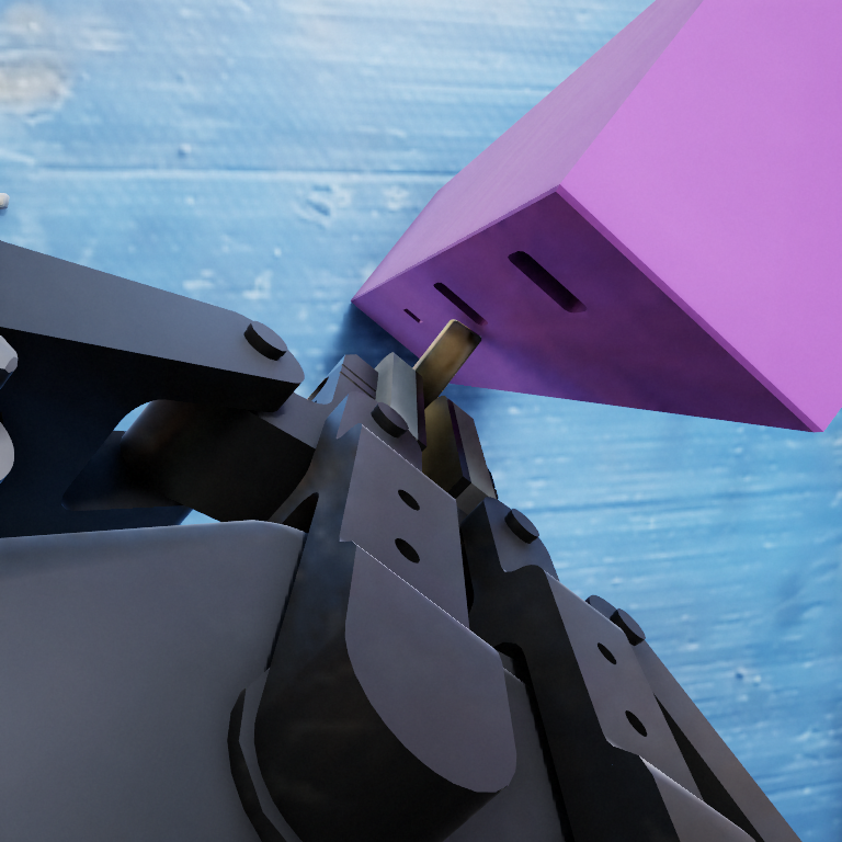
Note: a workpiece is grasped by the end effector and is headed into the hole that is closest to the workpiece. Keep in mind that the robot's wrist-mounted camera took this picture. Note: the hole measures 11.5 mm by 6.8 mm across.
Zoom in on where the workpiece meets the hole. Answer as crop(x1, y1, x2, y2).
crop(360, 250, 540, 430)
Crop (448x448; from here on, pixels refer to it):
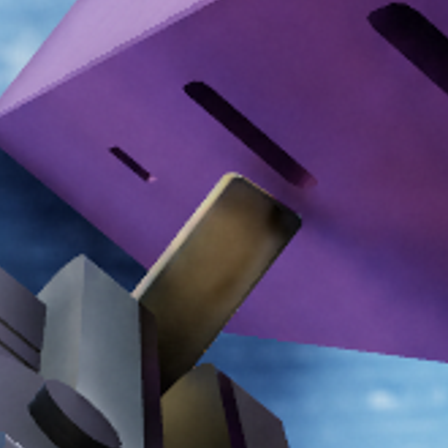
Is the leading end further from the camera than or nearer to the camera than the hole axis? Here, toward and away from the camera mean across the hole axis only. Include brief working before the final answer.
Leading end at [271, 191], hole at [249, 135]
Gap along the axis ≈ 0.5 mm
Pushed straight in, it lands at [274, 185]
Its miss has a component of 24.0 px further from the camera
Scale that way ≈ 2.89 px/mm
Offset = 24.0 / 2.89 = 8.3 mm
So: further
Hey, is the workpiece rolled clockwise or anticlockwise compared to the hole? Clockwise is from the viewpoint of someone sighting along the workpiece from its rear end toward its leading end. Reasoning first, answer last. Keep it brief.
Across its leading end, its midline runs from [238, 161] to [303, 220]
Matched to the hole, that would run from [236, 161] to [305, 220]
So it's rolled about 8° clockwise
So: clockwise
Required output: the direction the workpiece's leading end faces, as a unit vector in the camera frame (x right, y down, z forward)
[0.61, -0.79, 0.08]
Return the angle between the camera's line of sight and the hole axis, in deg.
77°
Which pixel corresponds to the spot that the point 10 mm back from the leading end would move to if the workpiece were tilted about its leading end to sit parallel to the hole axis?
[190, 294]
